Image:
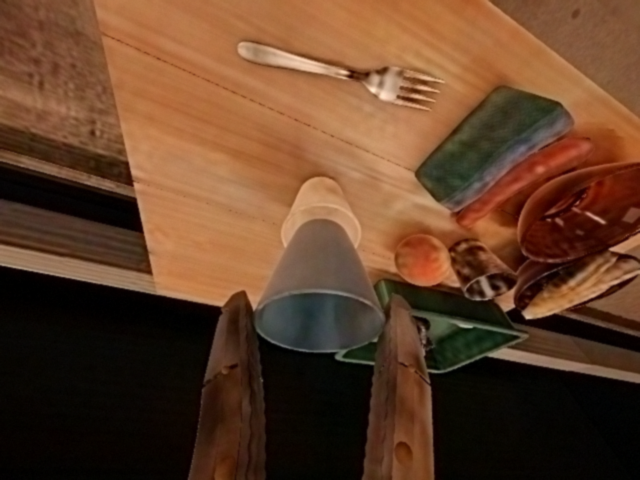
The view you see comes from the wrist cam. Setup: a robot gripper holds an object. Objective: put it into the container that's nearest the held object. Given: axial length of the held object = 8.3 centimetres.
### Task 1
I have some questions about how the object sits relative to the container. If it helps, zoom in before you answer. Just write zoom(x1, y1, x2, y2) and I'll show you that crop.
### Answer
zoom(140, 60, 440, 360)
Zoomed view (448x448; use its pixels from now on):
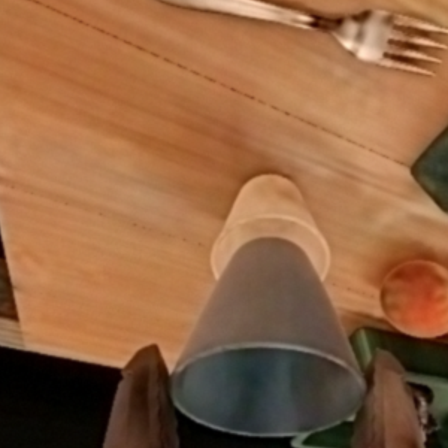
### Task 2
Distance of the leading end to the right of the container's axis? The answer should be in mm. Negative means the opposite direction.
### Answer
0.0
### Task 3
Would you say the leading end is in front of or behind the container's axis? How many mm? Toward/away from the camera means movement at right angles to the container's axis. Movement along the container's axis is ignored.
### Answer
28.1 mm in front
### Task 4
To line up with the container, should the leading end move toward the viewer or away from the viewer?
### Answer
Away
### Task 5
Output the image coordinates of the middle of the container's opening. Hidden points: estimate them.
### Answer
[270, 265]
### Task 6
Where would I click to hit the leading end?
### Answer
[270, 266]
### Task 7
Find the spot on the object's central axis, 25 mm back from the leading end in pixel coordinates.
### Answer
[269, 297]
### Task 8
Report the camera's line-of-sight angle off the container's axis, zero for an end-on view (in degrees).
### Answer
41.7
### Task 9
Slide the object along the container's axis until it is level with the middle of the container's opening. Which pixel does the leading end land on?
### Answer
[270, 235]
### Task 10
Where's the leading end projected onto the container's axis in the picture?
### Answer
[270, 298]
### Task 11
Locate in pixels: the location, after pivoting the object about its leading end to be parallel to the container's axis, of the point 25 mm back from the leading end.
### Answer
[270, 297]
